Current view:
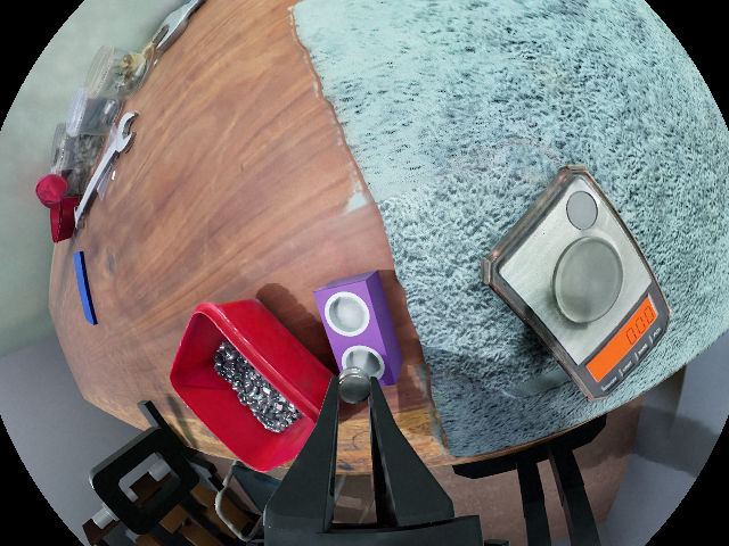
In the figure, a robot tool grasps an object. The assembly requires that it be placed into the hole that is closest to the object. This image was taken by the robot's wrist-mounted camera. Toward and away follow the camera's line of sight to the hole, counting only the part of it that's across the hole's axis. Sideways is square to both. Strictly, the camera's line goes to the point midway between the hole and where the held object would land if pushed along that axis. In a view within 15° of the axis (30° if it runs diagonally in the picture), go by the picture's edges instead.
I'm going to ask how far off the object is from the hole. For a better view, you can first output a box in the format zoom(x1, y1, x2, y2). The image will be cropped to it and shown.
zoom(290, 300, 410, 420)
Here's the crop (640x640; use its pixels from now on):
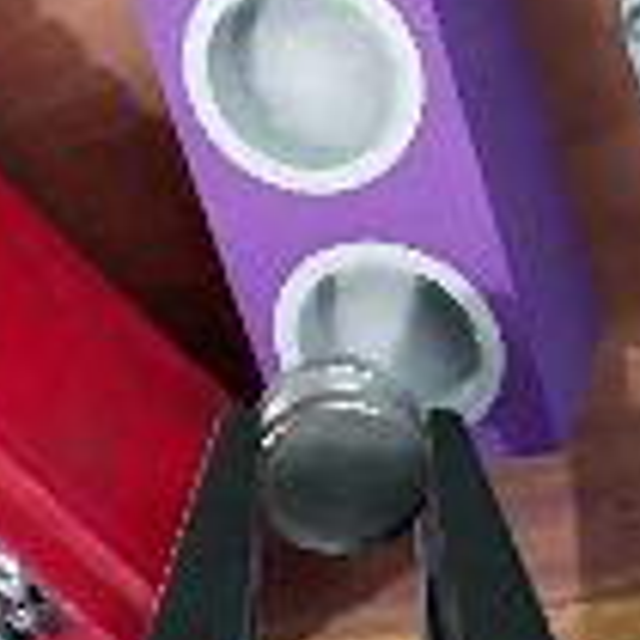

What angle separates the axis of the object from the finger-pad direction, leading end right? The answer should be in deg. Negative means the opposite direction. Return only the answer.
0

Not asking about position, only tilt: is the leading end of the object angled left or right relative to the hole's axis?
left

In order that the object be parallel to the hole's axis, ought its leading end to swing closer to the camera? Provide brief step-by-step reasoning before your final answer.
Leading end at (339, 427)
10 mm back along its center line: (341, 478)
If it were straight, that would be at (306, 484)
The difference has a component of 17.8 px closer to the camera
At about 7.88 px/mm, that's 17.8 / 7.88 = 2.3 mm
Its back end leans asin(2.3 / 10) = 13° that way, so its leading end points farther from the camera
Answer: yes
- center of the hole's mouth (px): (386, 347)
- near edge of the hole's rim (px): (426, 277)
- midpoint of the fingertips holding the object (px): (339, 435)
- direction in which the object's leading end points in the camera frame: [-0.06, -0.11, 0.99]
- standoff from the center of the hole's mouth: 15.4 mm
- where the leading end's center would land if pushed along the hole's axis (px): (383, 350)
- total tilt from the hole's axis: 20 deg
